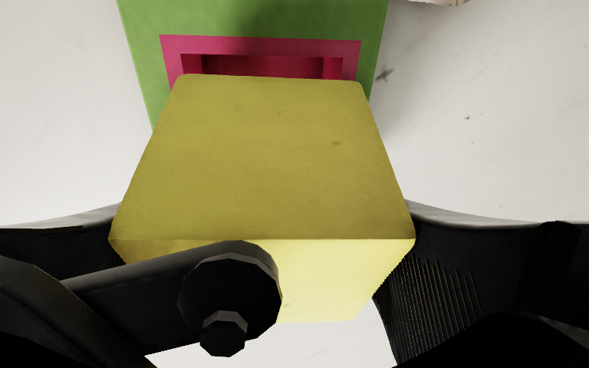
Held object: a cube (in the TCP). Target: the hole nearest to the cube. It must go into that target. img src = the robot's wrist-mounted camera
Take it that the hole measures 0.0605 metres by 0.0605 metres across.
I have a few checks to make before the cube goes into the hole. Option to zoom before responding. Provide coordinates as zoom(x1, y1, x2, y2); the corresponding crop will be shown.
zoom(120, 20, 420, 320)
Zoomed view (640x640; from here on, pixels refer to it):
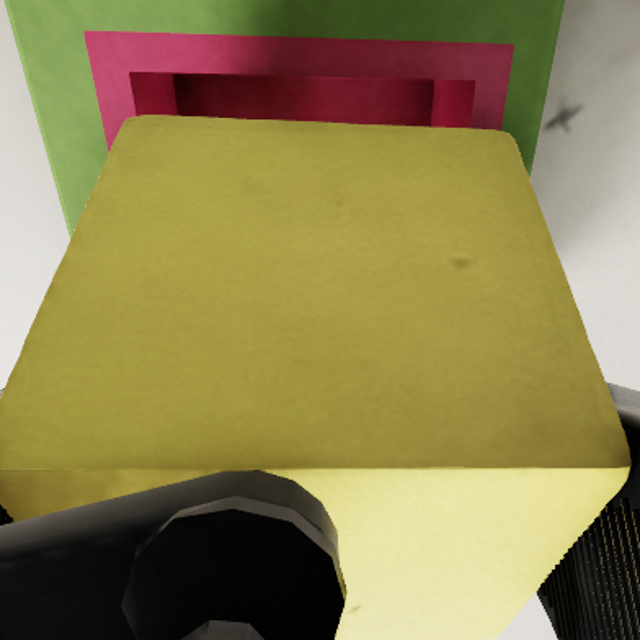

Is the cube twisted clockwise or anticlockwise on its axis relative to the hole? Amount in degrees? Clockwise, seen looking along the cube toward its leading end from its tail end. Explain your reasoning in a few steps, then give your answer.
Across its leading end, its midline runs from [162, 264] to [475, 270]
Matched to the hole, that would run from [162, 265] to [475, 269]
So it's rolled about 1° clockwise
Answer: 1 deg clockwise

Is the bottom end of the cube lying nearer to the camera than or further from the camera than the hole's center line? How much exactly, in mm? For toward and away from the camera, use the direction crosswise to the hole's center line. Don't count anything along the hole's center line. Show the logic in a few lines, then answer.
Leading end at [322, 267], hole at [310, 236]
Gap along the axis ≈ 10.0 mm
Pushed straight in, it lands at [320, 244]
Its miss has a component of 8.5 px further from the camera
Scale that way ≈ 4.51 px/mm
Offset = 8.5 / 4.51 = 1.9 mm
Answer: 1.9 mm further

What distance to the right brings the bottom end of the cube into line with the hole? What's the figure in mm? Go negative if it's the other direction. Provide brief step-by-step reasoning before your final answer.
Leading end at [322, 267], hole at [310, 236]
Gap along the axis ≈ 10.0 mm
Pushed straight in, it lands at [320, 244]
Its miss has a component of 9.9 px to the right
Scale that way ≈ 4.91 px/mm
Offset = 9.9 / 4.91 = 2.0 mm
Answer: -2.0

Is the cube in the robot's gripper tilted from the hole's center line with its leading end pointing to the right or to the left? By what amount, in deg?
3 deg right

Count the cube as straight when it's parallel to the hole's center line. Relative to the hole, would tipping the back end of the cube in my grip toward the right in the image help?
Yes

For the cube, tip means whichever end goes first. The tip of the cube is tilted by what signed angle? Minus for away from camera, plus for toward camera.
+14°

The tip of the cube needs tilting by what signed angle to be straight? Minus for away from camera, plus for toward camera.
-14°
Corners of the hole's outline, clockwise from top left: [126, 71], [476, 79], [440, 353], [179, 360]
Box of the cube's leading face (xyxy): [123, 112, 512, 367]
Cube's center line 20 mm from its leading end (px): [321, 346]
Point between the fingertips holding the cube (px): [320, 433]
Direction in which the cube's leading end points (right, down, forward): [-0.05, -0.76, 0.65]
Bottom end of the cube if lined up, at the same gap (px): [311, 259]
